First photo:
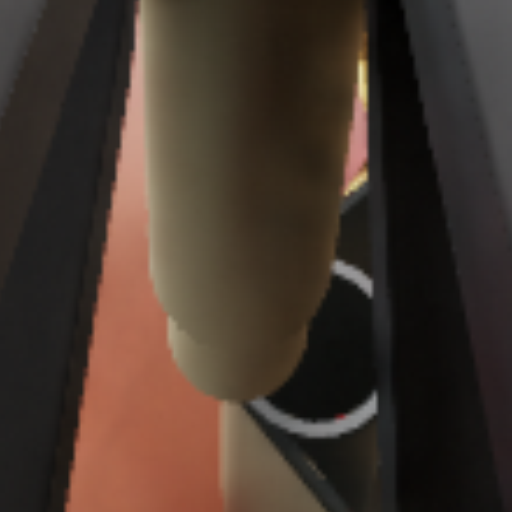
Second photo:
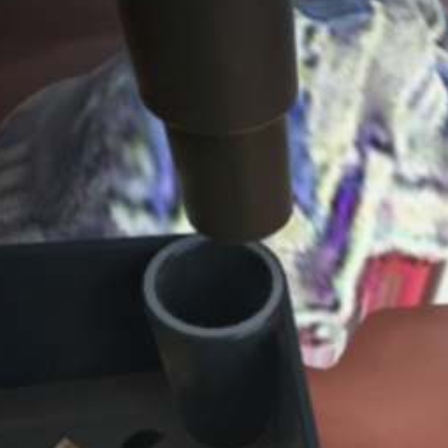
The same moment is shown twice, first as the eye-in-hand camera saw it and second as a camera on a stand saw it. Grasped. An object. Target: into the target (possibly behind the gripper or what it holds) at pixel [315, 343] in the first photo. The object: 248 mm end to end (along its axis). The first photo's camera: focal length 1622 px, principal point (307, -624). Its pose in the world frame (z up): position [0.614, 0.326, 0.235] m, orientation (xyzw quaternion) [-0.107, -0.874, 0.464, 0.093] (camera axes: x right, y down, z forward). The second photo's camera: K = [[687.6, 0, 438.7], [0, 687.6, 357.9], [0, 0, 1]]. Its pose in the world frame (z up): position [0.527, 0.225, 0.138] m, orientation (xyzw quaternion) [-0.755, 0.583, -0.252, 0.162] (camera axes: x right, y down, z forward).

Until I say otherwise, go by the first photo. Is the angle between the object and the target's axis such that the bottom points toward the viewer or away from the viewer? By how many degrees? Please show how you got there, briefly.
Bottom at (237, 327)
50 mm back along its center line: (250, 74)
If it were straight, that would be at (262, 11)
The difference has a component of 61.8 px toward the viewer
At about 11.31 px/mm, that's 61.8 / 11.31 = 5.5 mm
Its upper end leans asin(5.5 / 50) = 6° that way, so its bottom points away from the viewer
Answer: away, 6°

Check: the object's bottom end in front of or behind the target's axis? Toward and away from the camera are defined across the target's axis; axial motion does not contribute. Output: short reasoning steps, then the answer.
The first photo: bottom at (237, 327), target at (315, 343)
The second photo: bottom at (240, 210), target at (215, 282)
Let g be the gap along the axis, d the offset away from the first photo's camera, and s the offset to the right in the first photo
s ≈ -7.8 mm
In the first photo it looks 0.2 mm out along the axis: 0.44 g + 0.9 d + 0.04 s = 0.2
In the second photo it looks 9.0 mm out along the axis: 0.63 g - 0.57 d - 0.53 s = 9.0
Solving: g = 5.7 mm, d = -2.2 mm
Answer: in front

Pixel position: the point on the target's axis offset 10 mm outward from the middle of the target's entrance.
(322, 291)

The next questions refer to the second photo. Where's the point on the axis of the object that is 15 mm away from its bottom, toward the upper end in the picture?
(224, 106)

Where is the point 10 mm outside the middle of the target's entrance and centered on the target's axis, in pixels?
(208, 228)

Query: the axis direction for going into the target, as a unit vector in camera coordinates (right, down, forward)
[-0.19, 0.54, 0.82]

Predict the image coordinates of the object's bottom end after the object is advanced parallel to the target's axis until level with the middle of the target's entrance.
(242, 240)

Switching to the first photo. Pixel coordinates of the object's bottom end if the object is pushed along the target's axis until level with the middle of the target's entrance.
(235, 356)

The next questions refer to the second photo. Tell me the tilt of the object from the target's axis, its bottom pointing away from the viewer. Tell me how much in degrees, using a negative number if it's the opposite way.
-5

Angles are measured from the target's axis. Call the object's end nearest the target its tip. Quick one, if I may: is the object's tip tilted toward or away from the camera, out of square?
Toward

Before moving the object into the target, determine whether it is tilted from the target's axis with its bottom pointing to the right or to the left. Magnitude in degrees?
right, 4°
